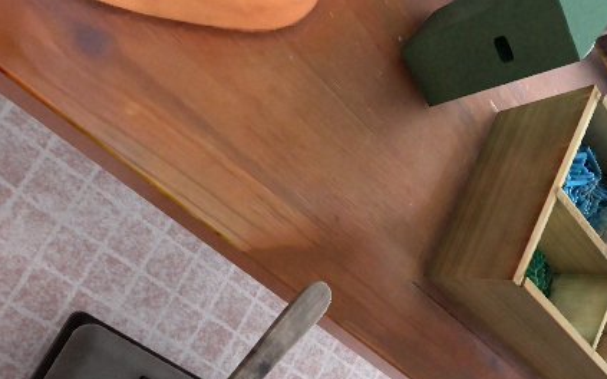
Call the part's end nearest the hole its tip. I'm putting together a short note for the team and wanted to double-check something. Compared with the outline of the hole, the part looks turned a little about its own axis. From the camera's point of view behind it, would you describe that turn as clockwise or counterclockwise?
Counterclockwise
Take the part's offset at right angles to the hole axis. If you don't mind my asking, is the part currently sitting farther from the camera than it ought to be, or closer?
closer
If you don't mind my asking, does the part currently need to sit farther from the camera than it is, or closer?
farther
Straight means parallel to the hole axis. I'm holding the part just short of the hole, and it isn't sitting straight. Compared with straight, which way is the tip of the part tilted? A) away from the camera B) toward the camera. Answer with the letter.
A
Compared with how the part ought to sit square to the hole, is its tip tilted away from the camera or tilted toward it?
Away from the camera
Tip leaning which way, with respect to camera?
Away from the camera.
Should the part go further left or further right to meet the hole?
left
